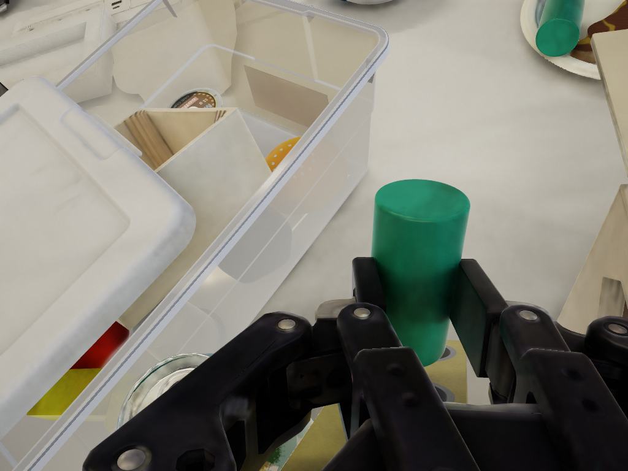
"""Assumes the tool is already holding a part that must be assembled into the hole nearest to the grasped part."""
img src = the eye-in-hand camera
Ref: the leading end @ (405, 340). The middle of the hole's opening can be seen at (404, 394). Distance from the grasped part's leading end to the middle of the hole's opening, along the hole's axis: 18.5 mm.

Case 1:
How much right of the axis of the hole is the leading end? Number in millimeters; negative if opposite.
0.7
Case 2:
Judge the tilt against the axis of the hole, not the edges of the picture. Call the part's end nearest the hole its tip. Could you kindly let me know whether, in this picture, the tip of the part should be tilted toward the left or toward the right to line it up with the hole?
The tip should be tilted toward the right.
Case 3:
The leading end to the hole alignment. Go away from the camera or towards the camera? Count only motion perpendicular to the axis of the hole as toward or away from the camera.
towards
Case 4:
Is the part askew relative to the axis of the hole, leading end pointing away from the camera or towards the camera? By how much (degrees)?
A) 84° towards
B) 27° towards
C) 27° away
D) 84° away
C
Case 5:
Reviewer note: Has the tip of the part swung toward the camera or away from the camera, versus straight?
The tip has swung 27° away from the camera.
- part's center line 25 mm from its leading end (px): (411, 286)
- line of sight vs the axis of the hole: 69°
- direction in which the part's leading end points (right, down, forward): [0.01, 0.86, 0.51]
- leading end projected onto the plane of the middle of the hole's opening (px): (406, 389)
